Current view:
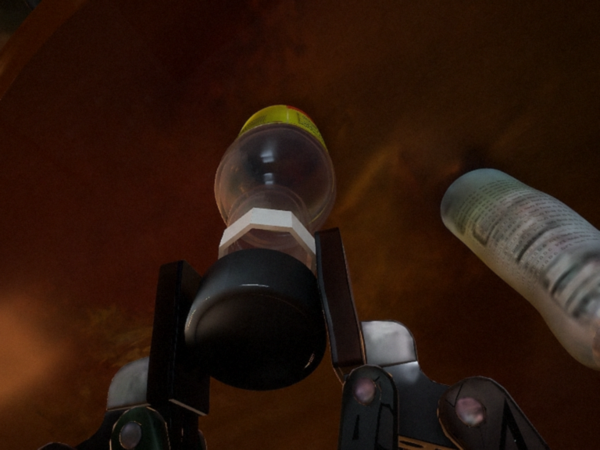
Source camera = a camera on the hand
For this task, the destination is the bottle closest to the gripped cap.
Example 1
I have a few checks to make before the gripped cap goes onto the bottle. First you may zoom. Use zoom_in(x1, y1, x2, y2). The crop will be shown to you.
zoom_in(190, 170, 400, 380)
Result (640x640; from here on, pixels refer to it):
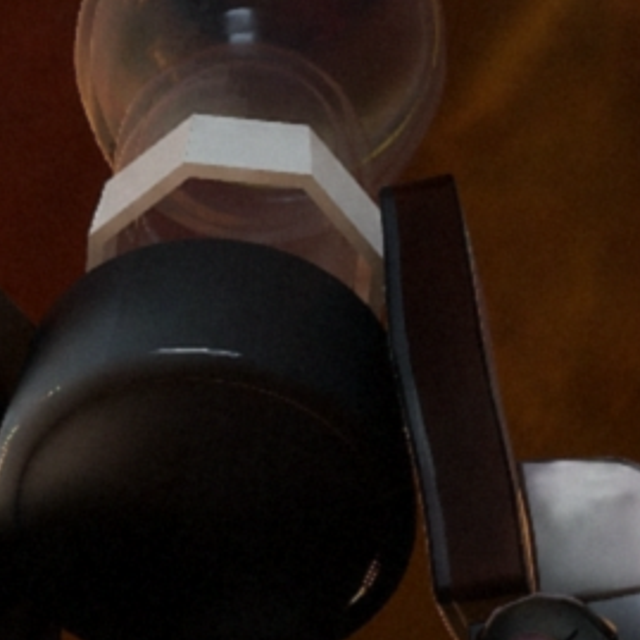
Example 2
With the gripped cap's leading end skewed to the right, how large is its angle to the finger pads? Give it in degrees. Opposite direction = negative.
-1
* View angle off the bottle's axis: 27°
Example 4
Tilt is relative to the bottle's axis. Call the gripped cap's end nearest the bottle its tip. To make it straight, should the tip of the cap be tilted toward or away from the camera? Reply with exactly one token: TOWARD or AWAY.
AWAY
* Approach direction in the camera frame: [-0.03, -0.35, 0.94]
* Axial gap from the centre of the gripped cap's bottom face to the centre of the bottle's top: 5 mm
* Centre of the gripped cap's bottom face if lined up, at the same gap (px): (229, 330)
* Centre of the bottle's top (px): (231, 306)
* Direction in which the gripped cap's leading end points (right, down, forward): [0.00, -0.49, 0.87]
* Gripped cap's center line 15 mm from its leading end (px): (202, 509)
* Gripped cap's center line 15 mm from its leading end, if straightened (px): (206, 487)
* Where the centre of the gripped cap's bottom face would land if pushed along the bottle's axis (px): (218, 369)
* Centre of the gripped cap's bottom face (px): (216, 394)
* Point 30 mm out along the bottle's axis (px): (214, 490)
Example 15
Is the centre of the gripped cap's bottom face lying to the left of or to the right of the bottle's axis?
Left
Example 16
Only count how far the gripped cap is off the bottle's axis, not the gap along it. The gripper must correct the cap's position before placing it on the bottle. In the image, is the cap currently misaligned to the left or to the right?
To the left
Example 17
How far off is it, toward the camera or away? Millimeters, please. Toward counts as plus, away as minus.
-7 mm
